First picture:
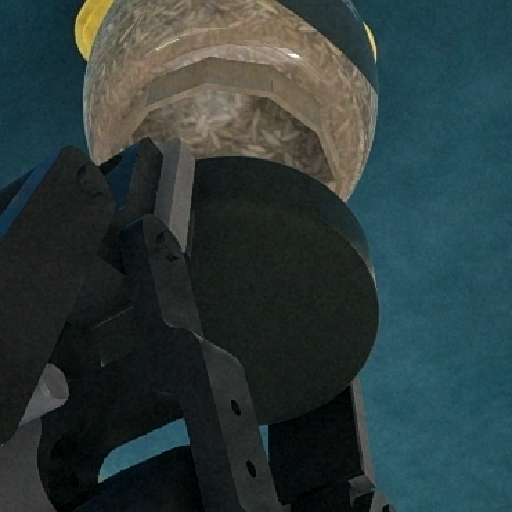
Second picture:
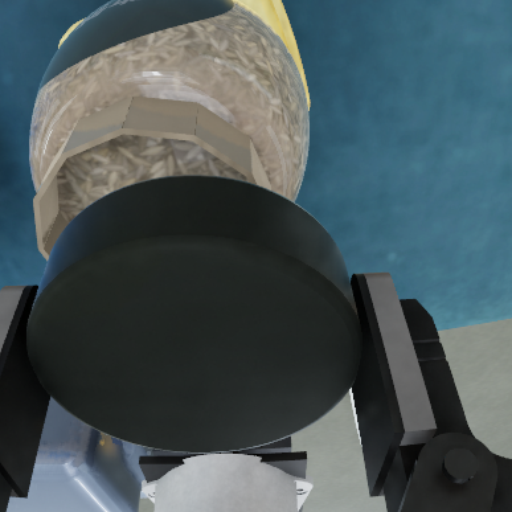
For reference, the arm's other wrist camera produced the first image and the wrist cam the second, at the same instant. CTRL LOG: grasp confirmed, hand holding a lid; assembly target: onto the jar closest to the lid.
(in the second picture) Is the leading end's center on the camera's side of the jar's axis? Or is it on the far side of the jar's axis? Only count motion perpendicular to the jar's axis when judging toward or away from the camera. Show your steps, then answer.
The second picture: leading end at [196, 299], jar at [151, 237]
The first picture: leading end at [233, 274], jar at [223, 195]
Let g be the gap along the axis, d the offset away from the second picture's camera, and s the offset to the right in the second picture
s ≈ 11.4 mm
In the second picture it looks 11.2 mm out along the axis: 0.64 g + 0.77 d - 0.05 s = 11.2
In the first picture it looks 3.7 mm across the axis (right is positive): -0.9 d + 0.43 s = 3.7
Solving: g = 16.8 mm, d = 1.3 mm
So: Far side
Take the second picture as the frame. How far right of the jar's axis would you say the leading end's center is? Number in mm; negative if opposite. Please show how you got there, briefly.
Leading end at [196, 299], jar at [151, 237]
Gap along the axis ≈ 16.9 mm
Pushed straight on, it lands at [199, 247]
Its miss has a component of 49.7 px right
Scale that way ≈ 4.34 px/mm
Offset = 49.7 / 4.34 = 11.5 mm
So: 11.5
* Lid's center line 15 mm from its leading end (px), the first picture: [231, 314]
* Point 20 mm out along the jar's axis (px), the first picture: [220, 240]
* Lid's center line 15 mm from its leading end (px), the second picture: [194, 355]
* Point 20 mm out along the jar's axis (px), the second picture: [140, 299]
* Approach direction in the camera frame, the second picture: [0.03, -0.66, 0.75]
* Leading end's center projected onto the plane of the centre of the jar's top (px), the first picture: [235, 235]
